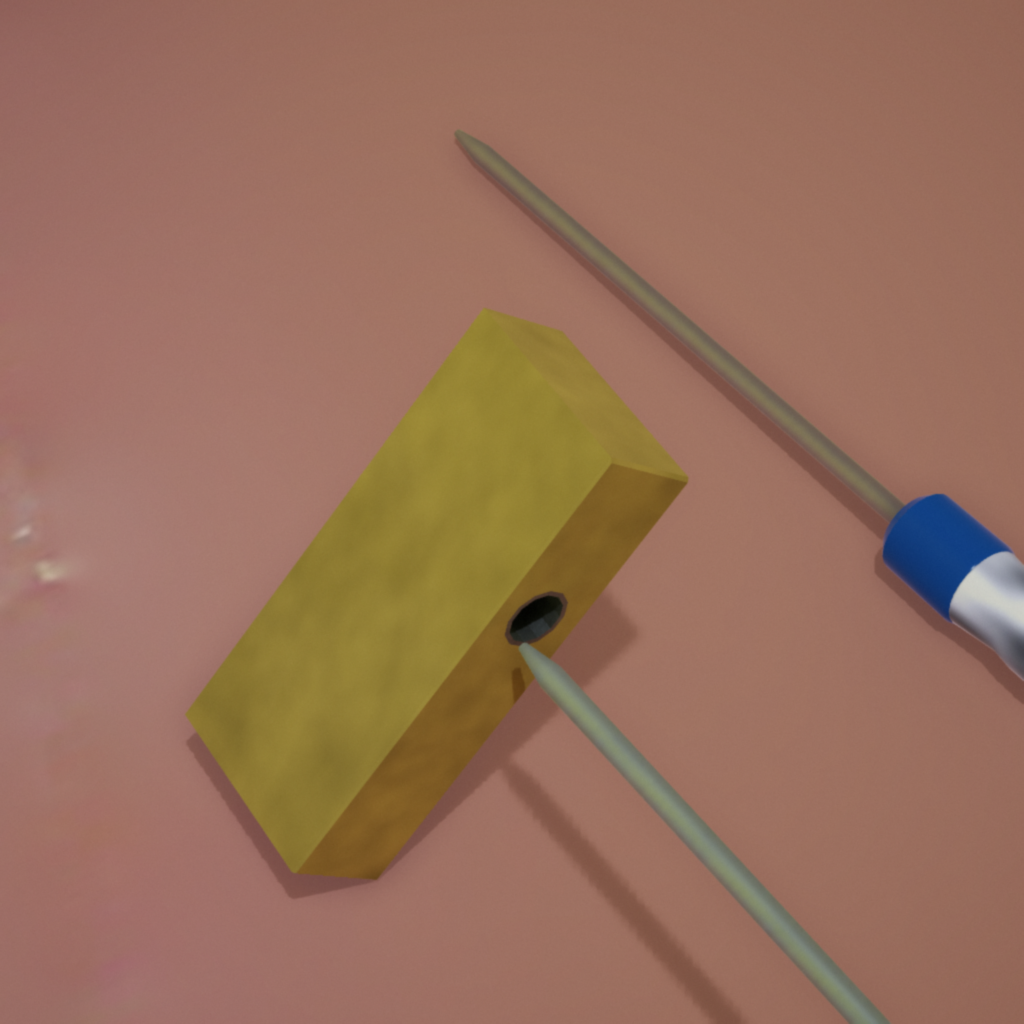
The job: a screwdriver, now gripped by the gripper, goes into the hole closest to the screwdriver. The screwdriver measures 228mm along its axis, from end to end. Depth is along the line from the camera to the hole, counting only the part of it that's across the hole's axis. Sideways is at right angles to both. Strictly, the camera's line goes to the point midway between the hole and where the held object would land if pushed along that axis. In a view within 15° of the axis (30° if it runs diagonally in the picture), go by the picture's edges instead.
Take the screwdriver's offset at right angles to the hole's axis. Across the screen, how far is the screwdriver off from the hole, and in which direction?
4.1 mm to the left

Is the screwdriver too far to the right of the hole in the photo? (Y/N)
N

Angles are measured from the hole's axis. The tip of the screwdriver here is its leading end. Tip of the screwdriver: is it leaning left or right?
Left.

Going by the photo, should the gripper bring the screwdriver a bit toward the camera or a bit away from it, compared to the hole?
A bit away from the camera, 2.0 mm.

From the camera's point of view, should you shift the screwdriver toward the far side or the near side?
The far side
